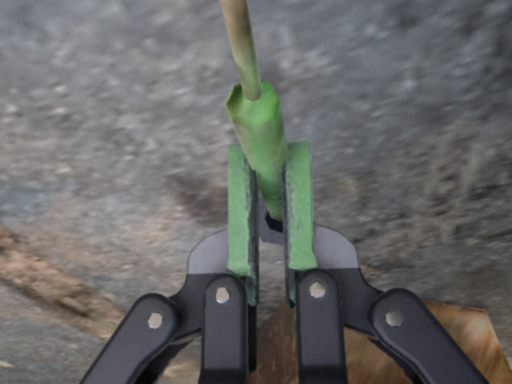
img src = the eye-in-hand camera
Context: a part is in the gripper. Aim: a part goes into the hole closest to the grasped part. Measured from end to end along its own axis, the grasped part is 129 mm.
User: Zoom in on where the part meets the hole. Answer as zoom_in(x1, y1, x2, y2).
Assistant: zoom_in(240, 140, 340, 240)
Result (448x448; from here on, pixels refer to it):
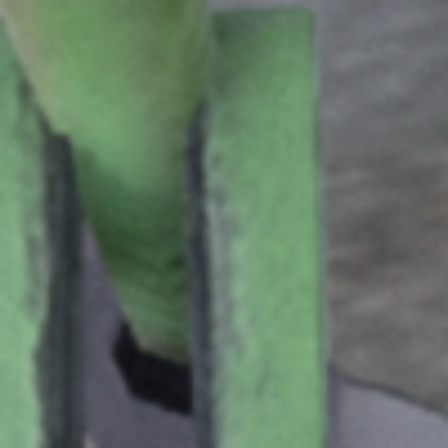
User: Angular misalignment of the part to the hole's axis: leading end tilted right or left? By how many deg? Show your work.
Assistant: Leading end at (187, 304)
50 mm back along its center line: (137, 119)
If it were straight, that would be at (210, 243)
The difference has a component of 71.8 px left
At about 14.04 px/mm, that's 71.8 / 14.04 = 5.1 mm
Its back end leans asin(5.1 / 50) = 6° that way, so its leading end points right
So: right, 6°
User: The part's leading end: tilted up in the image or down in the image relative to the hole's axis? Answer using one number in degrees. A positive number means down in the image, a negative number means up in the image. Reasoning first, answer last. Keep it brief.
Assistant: Leading end at (187, 304)
50 mm back along its center line: (137, 119)
If it were straight, that would be at (210, 243)
The difference has a component of 127.3 px up in the image
At about 13.87 px/mm, that's 127.3 / 13.87 = 9.2 mm
Its back end leans asin(9.2 / 50) = 11° that way, so its leading end points down in the image
So: +11
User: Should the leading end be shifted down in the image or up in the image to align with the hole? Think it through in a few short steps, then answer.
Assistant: Leading end at (187, 304), hole at (183, 339)
Gap along the axis ≈ 2.5 mm
Pushed straight in, it lands at (187, 306)
Its miss has a component of 32.6 px up in the image
Scale that way ≈ 10.18 px/mm
Offset = 32.6 / 10.18 = 3.2 mm
So: down
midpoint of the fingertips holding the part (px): (135, 88)
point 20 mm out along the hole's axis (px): (190, 323)
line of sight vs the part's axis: 16°
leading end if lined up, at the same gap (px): (184, 337)
